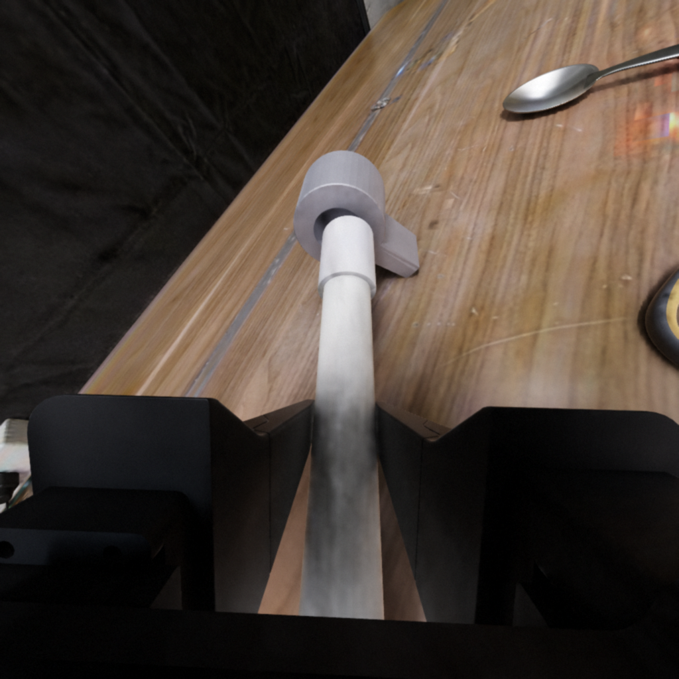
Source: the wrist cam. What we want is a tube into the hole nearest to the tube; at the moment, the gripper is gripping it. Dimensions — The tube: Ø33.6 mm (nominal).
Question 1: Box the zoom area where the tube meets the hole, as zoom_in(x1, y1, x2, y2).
zoom_in(250, 180, 520, 450)
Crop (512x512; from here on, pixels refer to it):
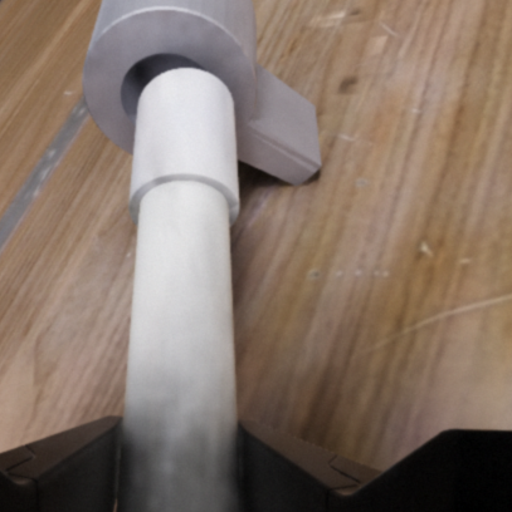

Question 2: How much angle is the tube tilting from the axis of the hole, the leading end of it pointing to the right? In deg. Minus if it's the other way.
-3

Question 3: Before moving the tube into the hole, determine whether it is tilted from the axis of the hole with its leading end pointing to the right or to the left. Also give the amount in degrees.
Left, 3 deg

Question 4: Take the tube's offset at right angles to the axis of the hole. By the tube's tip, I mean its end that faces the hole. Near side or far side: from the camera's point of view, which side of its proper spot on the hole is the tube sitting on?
Near side

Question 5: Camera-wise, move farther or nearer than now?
Farther

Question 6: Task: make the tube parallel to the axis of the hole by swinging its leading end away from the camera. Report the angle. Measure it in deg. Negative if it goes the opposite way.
1

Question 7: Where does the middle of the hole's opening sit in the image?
[168, 101]

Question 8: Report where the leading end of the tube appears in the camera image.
[185, 112]

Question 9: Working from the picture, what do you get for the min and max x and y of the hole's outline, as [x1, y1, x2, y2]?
[120, 53, 217, 139]

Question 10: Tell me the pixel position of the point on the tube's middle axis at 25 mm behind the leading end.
[184, 165]

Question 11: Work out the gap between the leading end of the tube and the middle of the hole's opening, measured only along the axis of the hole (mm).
6 mm

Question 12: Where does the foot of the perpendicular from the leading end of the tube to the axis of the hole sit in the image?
[167, 112]

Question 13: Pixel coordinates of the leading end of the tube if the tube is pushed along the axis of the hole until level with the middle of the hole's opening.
[186, 100]
